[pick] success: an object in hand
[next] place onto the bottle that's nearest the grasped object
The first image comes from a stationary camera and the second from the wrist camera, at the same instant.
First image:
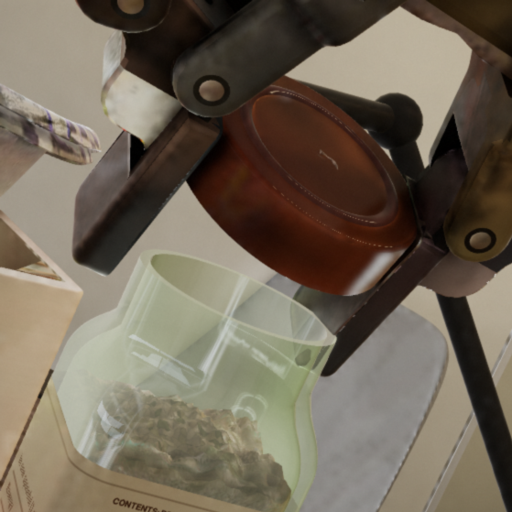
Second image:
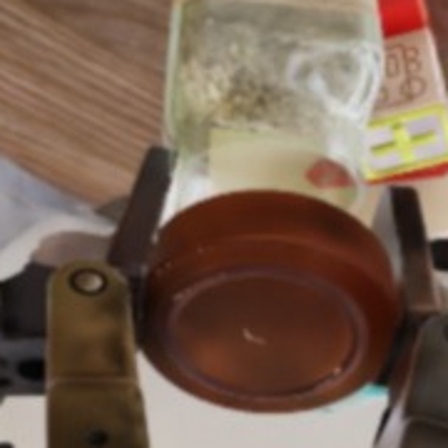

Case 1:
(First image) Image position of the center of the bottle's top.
x=240, y=296

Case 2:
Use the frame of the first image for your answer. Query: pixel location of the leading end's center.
x=281, y=200

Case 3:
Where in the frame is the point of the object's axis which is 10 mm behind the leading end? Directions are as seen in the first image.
x=313, y=162

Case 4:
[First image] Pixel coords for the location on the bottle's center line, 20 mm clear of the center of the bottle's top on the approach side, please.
x=285, y=197

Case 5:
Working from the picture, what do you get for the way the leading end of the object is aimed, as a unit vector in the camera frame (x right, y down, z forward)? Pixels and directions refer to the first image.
[-0.63, 0.66, 0.41]

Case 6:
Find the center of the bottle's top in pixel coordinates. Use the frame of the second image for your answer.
x=266, y=195

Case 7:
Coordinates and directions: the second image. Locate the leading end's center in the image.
x=267, y=289

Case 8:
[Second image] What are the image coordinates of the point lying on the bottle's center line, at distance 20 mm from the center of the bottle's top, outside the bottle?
x=266, y=292

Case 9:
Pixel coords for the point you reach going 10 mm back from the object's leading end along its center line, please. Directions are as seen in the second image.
x=264, y=329

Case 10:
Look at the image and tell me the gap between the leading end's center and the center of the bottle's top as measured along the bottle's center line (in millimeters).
19

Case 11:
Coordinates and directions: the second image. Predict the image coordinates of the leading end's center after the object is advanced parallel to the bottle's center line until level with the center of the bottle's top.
x=267, y=197

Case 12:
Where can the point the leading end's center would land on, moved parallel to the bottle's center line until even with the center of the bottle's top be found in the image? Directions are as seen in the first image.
x=238, y=295

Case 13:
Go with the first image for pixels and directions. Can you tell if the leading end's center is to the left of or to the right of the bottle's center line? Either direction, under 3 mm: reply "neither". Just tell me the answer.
neither

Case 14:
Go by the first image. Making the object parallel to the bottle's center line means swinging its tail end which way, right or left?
left

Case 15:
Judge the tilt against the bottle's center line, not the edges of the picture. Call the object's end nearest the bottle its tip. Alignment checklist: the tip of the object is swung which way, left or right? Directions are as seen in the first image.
left

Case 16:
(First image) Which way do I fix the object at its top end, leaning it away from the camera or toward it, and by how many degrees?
Away from the camera, 20°

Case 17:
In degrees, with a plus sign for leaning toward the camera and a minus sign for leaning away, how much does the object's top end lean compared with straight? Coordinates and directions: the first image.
+20°

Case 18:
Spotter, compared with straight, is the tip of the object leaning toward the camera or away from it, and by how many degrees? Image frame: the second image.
Away from the camera, 24°

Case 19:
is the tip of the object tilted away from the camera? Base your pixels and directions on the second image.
yes
